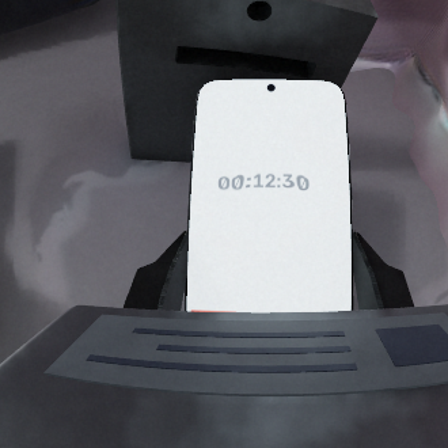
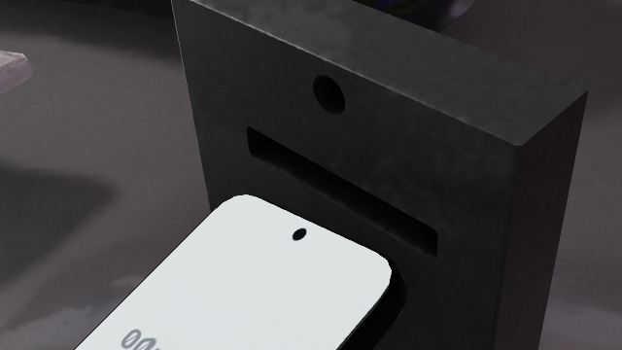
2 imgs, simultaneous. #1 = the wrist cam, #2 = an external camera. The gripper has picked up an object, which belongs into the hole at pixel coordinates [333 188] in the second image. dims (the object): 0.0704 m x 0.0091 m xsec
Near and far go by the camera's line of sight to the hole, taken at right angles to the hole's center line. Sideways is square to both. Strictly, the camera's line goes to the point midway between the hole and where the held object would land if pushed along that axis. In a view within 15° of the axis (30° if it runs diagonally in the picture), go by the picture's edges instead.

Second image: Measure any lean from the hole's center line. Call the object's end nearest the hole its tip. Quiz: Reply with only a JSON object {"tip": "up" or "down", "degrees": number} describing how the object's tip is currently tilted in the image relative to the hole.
{"tip": "up", "degrees": 10}

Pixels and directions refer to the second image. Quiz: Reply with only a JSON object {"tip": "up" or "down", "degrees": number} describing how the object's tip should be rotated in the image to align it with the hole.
{"tip": "down", "degrees": 10}

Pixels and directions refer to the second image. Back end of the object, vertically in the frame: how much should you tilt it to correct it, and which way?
10°, up

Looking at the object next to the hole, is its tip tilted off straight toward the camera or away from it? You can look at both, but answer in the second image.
Its tip is tilted off toward the camera.

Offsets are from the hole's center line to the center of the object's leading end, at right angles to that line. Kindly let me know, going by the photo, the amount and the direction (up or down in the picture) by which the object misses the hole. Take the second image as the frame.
Down, 7 mm

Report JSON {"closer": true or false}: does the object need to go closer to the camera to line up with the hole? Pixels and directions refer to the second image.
{"closer": false}

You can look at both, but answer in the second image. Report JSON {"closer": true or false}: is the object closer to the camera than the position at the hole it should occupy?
{"closer": true}
